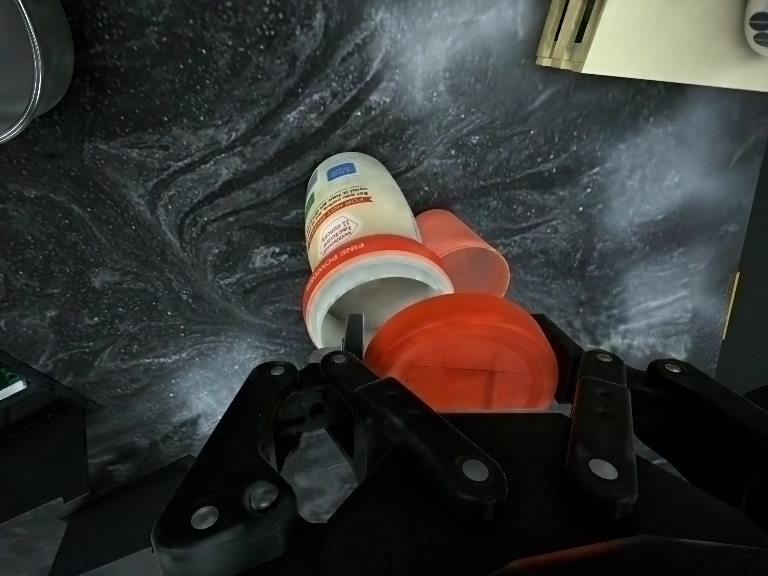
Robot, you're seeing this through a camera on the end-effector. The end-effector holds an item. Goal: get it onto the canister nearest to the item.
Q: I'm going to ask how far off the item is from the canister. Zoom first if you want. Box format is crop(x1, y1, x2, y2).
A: crop(190, 90, 610, 510)
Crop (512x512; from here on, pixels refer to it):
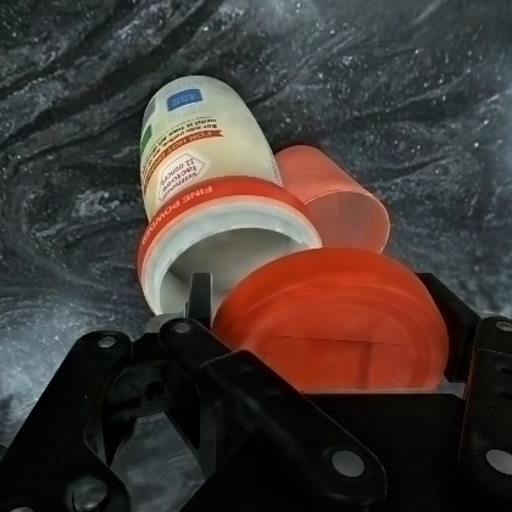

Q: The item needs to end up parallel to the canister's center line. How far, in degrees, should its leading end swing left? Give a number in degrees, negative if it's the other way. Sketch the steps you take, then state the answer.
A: Leading end at (321, 341)
10 mm back along its center line: (327, 364)
If it were straight, that would be at (331, 365)
The difference has a component of 3.7 px left
At about 3.21 px/mm, that's 3.7 / 3.21 = 1.2 mm
Its tail end leans asin(1.2 / 10) = 7° that way, so its leading end points right
Answer: 7

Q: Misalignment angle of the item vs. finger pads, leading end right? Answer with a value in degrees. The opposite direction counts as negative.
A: 0

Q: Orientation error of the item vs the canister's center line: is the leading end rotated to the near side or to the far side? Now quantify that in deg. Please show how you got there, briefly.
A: If it were straight, the item would be seen about 53° from end-on
It's seen about 45° from end-on
Its tail end leans 53 - 45 = 8° to the near side, so its leading end points to the far side
Answer: Far side, 8 deg

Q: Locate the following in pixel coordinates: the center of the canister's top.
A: (239, 293)

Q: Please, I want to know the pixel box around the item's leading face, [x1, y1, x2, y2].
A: [209, 245, 435, 414]

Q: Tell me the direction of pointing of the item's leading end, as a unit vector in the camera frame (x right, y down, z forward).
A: [-0.03, -0.52, 0.86]

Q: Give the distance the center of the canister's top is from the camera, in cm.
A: 17.0 cm

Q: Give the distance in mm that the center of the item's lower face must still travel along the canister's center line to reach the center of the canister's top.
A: 30.6 mm

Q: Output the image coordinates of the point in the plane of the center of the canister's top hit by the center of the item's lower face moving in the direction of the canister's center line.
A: (295, 281)

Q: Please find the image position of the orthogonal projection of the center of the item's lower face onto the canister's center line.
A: (256, 356)

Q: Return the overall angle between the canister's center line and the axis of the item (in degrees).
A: 10 deg
